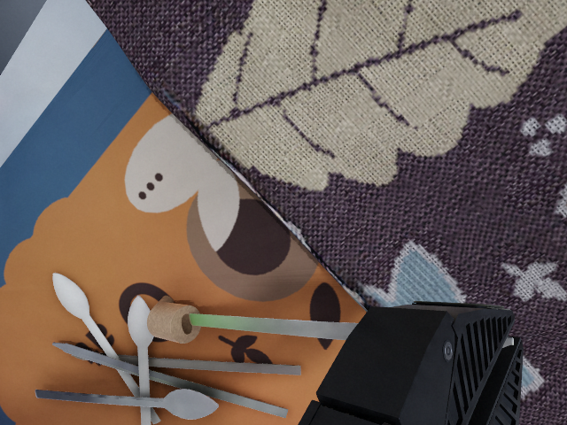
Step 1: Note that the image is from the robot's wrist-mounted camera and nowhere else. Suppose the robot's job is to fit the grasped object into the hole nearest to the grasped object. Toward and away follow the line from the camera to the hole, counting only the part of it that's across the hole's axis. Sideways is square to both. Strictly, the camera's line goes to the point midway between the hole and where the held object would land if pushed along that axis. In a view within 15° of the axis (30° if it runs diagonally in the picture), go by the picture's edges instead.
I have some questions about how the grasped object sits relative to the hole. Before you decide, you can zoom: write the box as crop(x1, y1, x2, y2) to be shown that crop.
crop(170, 270, 270, 370)
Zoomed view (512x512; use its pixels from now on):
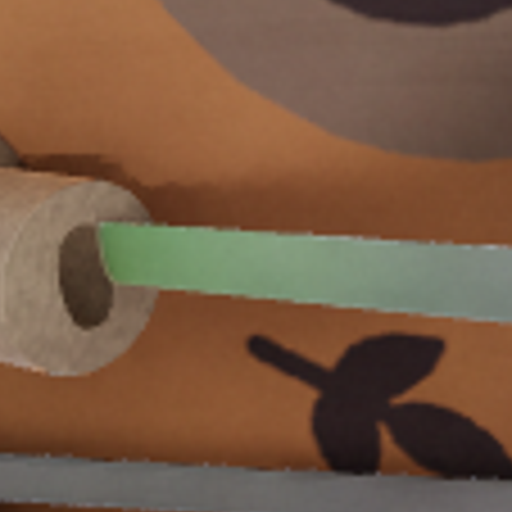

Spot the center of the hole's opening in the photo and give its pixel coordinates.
(85, 277)

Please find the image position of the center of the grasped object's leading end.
(107, 252)

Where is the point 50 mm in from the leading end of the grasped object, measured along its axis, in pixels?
(346, 269)

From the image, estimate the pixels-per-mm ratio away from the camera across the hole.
6.0

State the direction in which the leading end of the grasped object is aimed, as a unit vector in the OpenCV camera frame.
[-0.73, 0.15, 0.67]

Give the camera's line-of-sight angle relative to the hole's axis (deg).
35°

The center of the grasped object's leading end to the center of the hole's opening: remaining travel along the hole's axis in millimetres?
7 mm

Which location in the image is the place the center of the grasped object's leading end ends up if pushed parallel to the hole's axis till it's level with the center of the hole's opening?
(79, 247)

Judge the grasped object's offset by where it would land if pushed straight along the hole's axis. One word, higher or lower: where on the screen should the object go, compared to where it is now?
lower

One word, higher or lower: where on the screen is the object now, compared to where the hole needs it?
higher

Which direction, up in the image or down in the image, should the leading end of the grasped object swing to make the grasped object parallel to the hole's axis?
Up

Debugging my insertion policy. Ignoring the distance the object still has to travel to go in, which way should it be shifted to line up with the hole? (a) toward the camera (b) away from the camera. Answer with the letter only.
b

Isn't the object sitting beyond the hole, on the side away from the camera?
No

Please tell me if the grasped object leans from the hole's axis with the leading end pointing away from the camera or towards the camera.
Away

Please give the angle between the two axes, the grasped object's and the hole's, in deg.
4°
